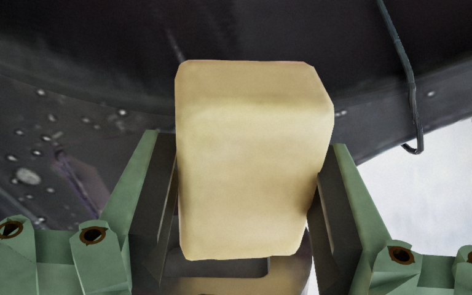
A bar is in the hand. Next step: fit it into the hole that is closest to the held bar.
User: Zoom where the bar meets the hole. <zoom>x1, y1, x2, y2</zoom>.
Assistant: <zoom>120, 15, 400, 295</zoom>
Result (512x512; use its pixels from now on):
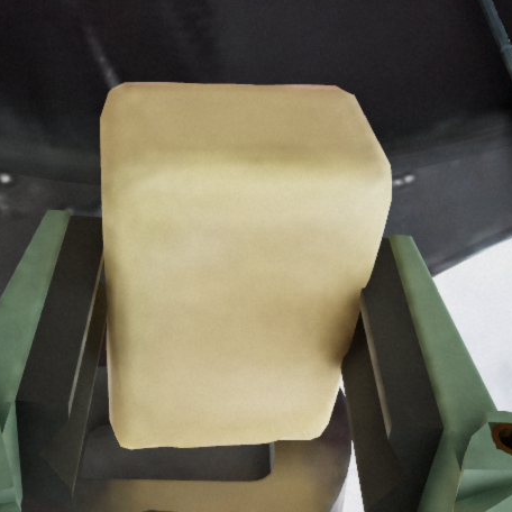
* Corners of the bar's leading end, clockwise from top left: (114, 354), (296, 346), (321, 443), (119, 455)

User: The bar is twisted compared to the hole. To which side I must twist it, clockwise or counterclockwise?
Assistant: Clockwise

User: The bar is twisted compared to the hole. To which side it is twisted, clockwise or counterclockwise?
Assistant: Counterclockwise
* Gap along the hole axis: 8.9 mm
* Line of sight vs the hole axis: 38°

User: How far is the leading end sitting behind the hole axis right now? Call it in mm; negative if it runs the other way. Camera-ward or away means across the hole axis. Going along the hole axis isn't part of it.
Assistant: -1.4

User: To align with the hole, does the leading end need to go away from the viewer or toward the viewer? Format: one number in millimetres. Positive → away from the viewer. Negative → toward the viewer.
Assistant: 1.4

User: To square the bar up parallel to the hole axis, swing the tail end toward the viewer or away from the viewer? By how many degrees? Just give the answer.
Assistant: 1° away

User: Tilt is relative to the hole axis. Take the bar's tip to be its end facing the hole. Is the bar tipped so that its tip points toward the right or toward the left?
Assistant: Its tip points toward the left.

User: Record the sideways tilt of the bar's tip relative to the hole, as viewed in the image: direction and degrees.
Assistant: Left, 6°
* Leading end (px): (213, 397)

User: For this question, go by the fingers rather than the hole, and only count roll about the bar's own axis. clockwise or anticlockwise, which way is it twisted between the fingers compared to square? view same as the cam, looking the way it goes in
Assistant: anticlockwise
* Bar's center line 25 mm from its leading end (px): (223, 319)
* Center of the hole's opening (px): (170, 420)
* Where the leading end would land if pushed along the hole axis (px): (214, 422)
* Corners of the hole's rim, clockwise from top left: (78, 365), (272, 368), (275, 482), (56, 478)
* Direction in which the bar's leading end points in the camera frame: [-0.08, 0.75, 0.66]
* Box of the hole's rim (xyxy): [56, 365, 275, 482]
